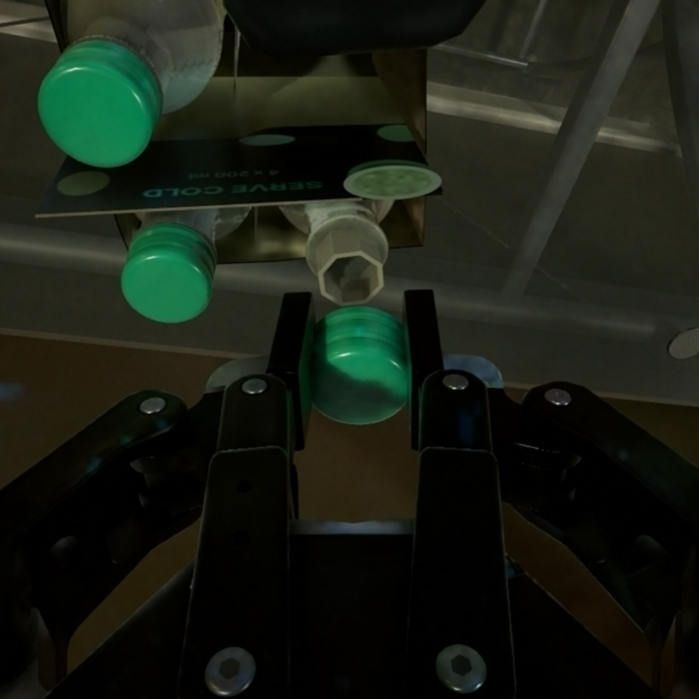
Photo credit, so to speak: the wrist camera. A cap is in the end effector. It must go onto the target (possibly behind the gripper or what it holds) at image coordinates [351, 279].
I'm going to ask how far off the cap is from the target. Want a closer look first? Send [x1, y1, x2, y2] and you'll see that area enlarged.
[210, 150, 480, 420]
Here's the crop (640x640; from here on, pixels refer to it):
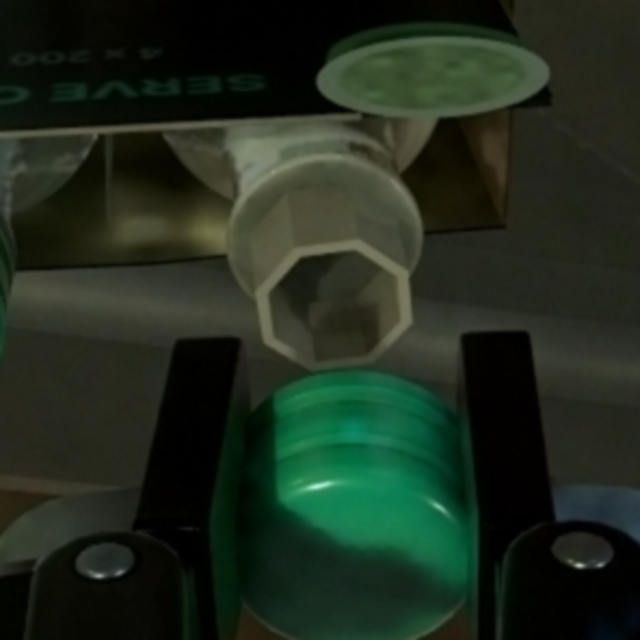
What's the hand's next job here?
Tilt the cap's back end 6° right, pivoting on its leading end. Shift the cap 3 mm away from the camera. Then guide it straight on.
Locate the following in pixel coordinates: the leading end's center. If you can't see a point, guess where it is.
[352, 462]
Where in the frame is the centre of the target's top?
[334, 307]
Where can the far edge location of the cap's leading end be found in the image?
[365, 548]
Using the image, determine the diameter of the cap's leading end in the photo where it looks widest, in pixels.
239 px
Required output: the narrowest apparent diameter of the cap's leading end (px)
180 px
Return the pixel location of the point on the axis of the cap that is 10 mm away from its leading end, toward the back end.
[352, 527]
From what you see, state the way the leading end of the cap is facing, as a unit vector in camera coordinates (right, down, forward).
[0.01, -0.66, 0.75]
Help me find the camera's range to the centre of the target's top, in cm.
18.7 cm
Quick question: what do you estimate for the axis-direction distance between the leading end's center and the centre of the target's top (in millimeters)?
33 mm
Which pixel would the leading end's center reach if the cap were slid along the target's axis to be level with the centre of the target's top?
[326, 288]
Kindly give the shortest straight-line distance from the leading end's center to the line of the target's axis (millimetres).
3 mm
